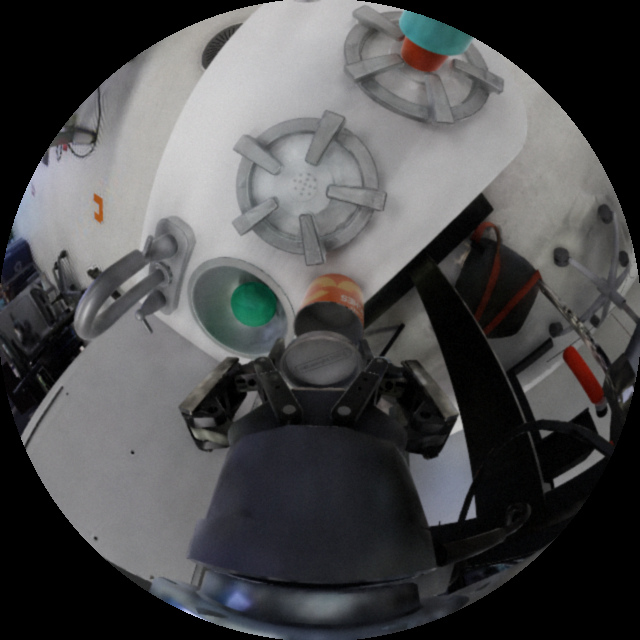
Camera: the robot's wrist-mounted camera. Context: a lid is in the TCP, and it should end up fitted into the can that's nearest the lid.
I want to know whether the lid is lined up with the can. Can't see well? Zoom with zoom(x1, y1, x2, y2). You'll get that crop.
zoom(260, 260, 390, 390)
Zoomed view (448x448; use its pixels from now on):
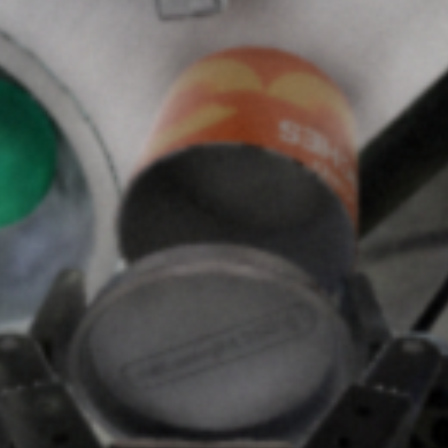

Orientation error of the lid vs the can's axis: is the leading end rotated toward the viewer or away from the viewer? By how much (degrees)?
Away, 5 deg

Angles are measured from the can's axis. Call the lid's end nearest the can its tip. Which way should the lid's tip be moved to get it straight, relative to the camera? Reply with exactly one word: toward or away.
toward
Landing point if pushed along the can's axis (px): (232, 255)
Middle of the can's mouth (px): (234, 245)

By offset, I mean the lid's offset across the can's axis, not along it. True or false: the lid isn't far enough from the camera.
False

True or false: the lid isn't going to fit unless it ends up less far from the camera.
True

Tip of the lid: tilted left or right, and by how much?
Left by 8°

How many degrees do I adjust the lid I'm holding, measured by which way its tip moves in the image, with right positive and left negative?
8°
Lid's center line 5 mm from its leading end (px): (212, 362)
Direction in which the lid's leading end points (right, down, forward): [0.01, -0.55, 0.84]
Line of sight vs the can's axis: 40 deg
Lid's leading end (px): (212, 347)
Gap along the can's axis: 33.6 mm
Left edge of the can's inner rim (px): (119, 220)
